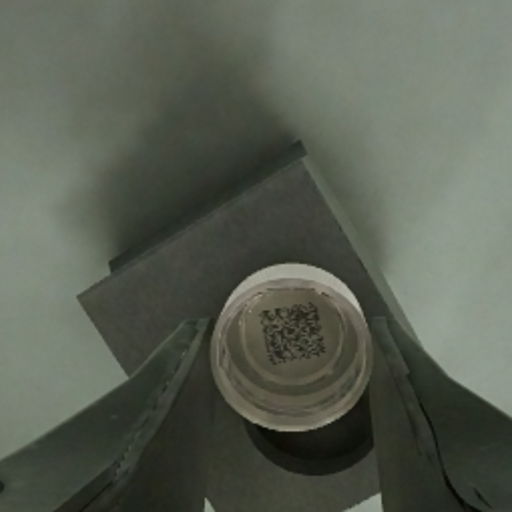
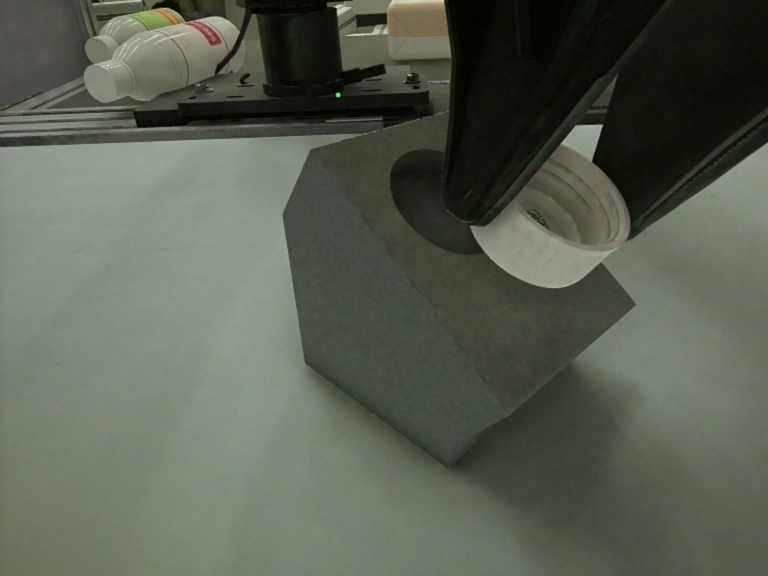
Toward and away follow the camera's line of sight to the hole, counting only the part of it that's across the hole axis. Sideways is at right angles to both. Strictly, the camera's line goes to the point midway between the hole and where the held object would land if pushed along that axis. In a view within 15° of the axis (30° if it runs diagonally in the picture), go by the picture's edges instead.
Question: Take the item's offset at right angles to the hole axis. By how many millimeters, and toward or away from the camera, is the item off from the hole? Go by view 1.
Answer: 23 mm toward the camera.
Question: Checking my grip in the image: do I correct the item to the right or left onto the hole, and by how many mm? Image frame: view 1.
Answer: Right, 7 mm
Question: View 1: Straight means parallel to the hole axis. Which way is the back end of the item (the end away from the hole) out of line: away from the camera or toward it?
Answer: Away from the camera
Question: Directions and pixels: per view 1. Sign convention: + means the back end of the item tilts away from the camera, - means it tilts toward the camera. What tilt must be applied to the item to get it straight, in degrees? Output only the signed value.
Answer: -3
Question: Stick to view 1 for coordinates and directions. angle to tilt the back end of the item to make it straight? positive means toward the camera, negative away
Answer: +3°
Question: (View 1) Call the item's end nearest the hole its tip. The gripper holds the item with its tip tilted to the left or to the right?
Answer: The tip is tilted to the left.
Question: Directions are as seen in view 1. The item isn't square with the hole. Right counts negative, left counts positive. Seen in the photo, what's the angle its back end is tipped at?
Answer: -4°
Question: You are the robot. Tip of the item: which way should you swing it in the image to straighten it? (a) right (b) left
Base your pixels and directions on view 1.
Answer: a
